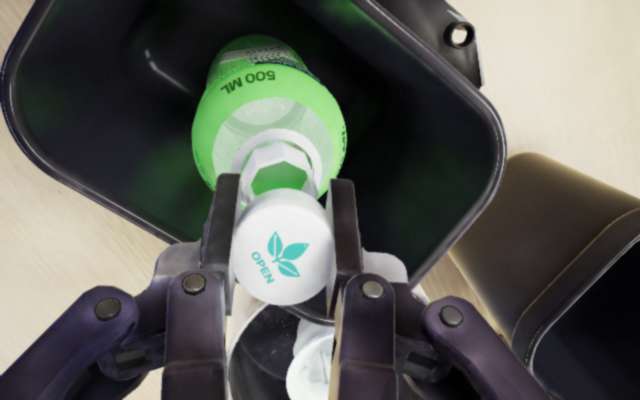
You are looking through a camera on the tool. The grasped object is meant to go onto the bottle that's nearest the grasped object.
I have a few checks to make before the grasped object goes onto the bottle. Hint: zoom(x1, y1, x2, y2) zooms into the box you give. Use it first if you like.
zoom(180, 100, 410, 330)
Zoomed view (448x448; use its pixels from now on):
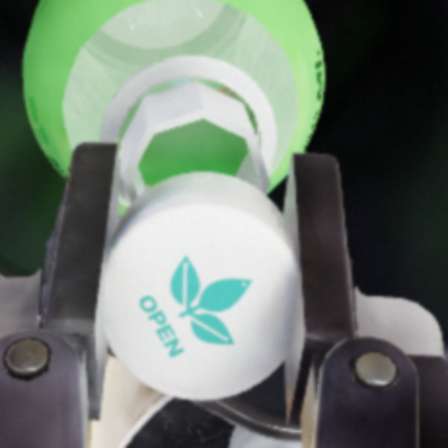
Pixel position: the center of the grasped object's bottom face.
[202, 261]
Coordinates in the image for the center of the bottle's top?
[197, 180]
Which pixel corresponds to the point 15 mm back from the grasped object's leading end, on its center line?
[202, 291]
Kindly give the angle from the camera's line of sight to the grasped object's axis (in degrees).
17 degrees
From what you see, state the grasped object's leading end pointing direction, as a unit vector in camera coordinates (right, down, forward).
[-0.07, -0.23, 0.97]
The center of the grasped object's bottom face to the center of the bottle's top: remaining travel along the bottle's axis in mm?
8.4 mm
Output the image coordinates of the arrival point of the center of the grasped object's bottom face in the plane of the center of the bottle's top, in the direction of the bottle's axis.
[198, 239]
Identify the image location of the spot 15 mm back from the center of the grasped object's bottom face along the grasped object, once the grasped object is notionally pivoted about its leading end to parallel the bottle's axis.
[210, 306]
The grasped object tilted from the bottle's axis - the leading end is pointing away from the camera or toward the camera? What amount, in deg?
Away, 10 degrees
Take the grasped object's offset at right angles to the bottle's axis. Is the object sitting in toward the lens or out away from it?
out
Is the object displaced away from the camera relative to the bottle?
Yes
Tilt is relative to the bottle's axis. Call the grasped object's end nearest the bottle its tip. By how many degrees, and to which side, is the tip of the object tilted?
3° to the right
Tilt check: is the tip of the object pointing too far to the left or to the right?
right
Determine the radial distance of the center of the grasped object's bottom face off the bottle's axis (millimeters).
10.6 mm
